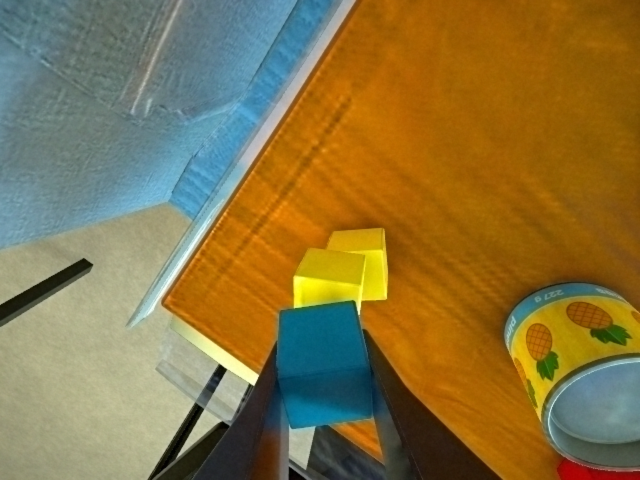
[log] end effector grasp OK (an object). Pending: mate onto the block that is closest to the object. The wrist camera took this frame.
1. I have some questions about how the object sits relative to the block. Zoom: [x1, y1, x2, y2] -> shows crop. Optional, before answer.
[230, 230, 440, 440]
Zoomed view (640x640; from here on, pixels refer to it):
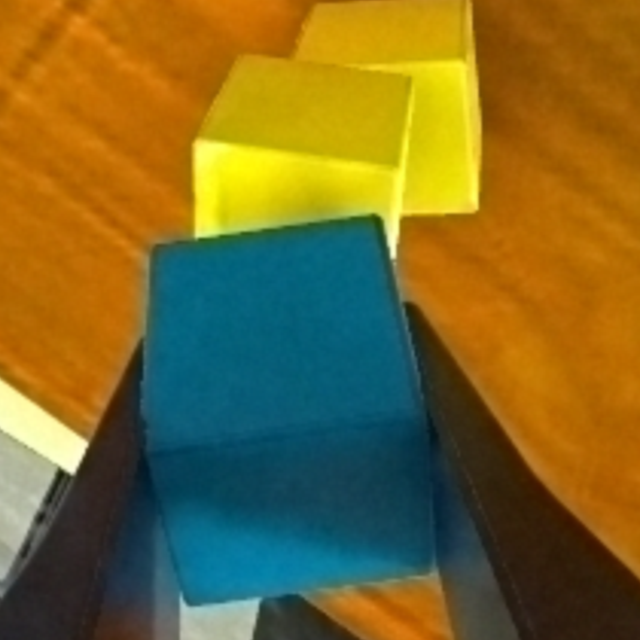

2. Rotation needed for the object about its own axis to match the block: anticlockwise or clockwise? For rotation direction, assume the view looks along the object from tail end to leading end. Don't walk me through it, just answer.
clockwise

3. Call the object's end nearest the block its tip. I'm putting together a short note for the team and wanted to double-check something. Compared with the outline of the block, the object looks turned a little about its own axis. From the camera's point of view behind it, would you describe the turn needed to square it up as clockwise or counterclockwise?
Clockwise

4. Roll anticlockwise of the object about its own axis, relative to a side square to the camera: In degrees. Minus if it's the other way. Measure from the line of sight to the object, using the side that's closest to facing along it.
3

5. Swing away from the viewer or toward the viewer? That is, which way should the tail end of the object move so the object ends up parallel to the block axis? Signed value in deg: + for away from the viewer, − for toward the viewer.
-5

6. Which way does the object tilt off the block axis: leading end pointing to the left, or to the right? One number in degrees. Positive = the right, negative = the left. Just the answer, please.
-16
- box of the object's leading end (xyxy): [148, 209, 396, 398]
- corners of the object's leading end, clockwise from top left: (148, 241), (381, 209), (396, 369), (188, 398)
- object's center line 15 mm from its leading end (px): (288, 406)
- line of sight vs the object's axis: 48 deg
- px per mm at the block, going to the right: 7.1
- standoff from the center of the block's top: 13.8 mm
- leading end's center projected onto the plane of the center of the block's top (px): (296, 246)
